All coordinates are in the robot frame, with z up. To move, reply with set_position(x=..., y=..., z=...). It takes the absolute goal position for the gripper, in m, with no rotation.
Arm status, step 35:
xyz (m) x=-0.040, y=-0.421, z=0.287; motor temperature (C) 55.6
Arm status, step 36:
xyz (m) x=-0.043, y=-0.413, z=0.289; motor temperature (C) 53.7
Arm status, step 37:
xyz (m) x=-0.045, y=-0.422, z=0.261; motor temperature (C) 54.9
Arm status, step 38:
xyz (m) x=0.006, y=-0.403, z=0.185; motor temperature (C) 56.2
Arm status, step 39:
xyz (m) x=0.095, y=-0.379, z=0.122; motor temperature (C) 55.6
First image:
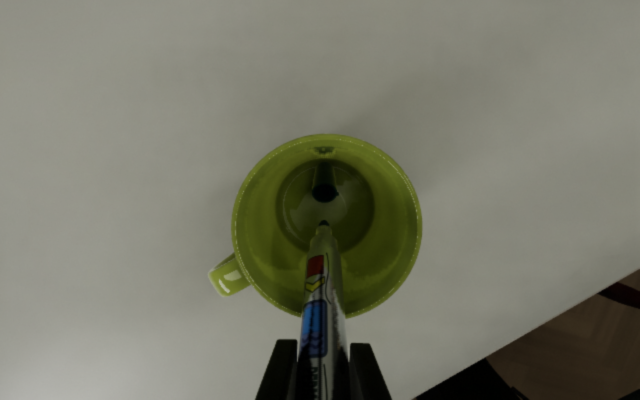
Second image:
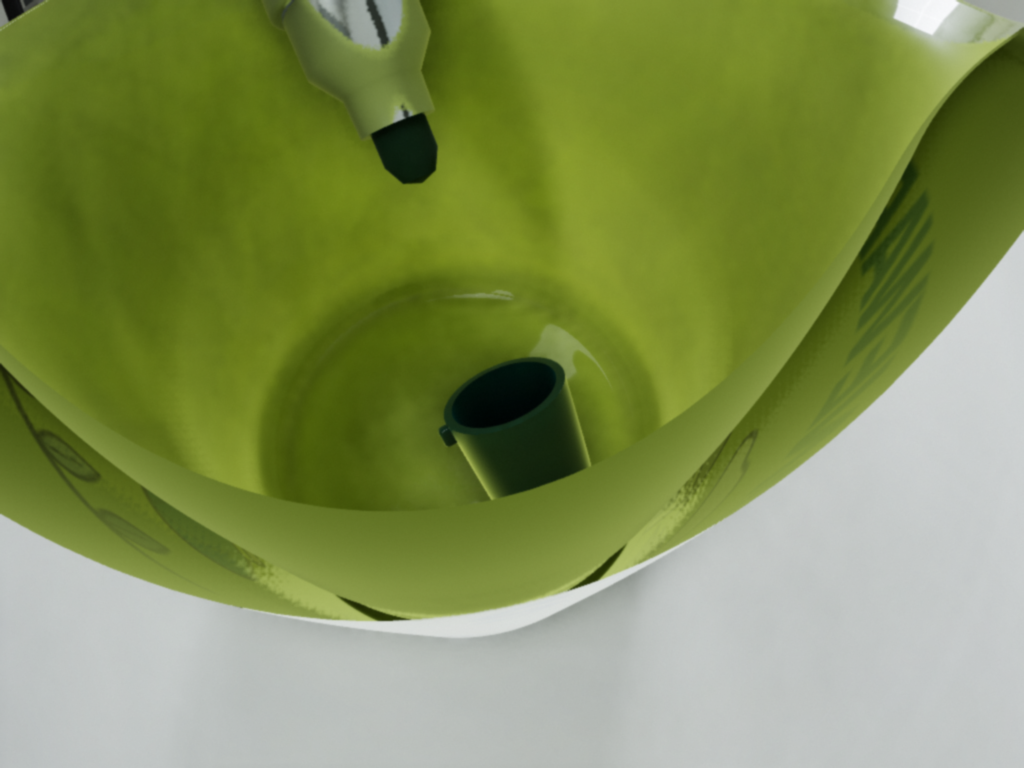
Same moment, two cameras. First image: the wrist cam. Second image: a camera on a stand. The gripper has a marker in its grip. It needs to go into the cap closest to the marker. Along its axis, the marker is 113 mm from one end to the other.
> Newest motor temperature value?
55.6 C

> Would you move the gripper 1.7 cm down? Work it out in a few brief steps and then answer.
Now at x=0.095, y=-0.379, z=0.122
Move by x=0.000, y=0.000, z=-0.017
x: 0.095 + 0.000 = 0.095
y: -0.379 + 0.000 = -0.379
z: 0.122 - 0.017 = 0.105
=> set_position(x=0.095, y=-0.379, z=0.105)
